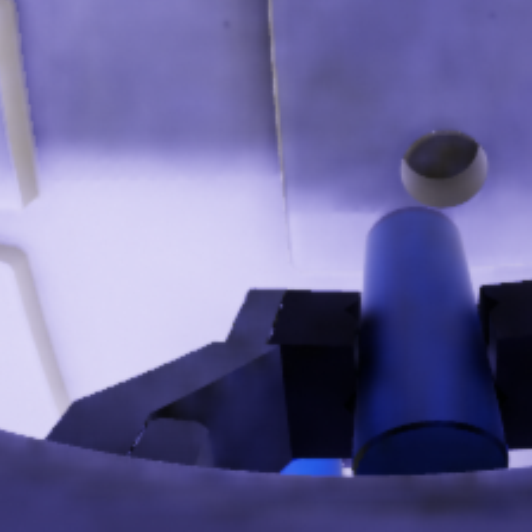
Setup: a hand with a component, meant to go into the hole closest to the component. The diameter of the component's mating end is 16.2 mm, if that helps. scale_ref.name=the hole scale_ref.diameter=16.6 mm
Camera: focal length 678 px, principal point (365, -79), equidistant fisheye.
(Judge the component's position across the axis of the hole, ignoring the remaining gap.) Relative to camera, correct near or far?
Near
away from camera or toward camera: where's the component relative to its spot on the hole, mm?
away from camera, 3 mm
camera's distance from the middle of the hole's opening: 13.4 cm
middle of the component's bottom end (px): (413, 247)
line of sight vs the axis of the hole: 25.0°
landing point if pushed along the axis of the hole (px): (410, 188)
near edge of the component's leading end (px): (408, 205)
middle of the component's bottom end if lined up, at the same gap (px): (454, 226)
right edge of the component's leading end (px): (462, 241)
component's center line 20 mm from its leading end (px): (418, 317)
